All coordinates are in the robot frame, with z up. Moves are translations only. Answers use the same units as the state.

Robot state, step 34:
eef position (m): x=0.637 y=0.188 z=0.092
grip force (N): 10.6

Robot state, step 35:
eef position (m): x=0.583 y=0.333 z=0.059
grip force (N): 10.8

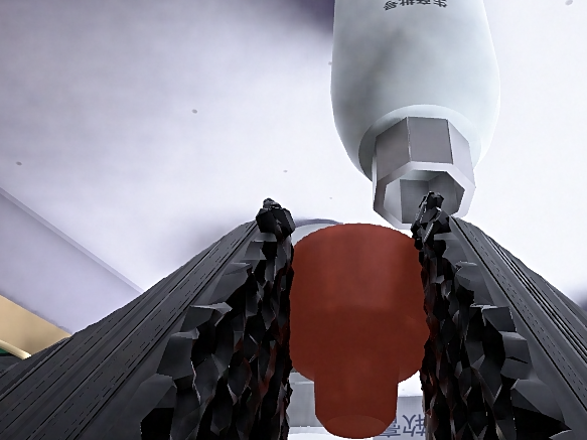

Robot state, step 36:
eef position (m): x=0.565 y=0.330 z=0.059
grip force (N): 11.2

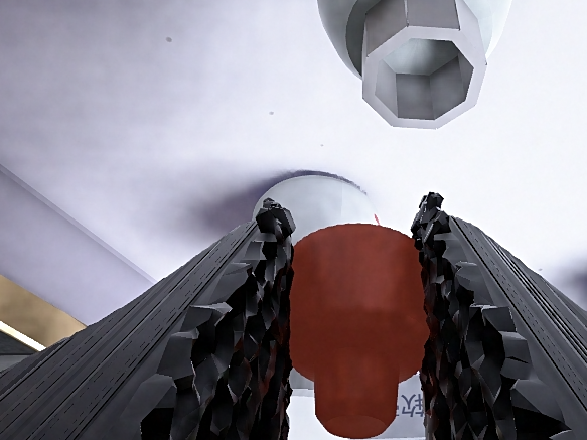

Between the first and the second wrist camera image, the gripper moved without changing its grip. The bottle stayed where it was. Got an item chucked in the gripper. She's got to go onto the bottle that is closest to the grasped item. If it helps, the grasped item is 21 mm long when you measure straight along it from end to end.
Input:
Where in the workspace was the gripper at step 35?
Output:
x=0.583 y=0.333 z=0.059
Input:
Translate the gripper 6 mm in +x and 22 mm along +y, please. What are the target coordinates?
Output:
x=0.571 y=0.352 z=0.059
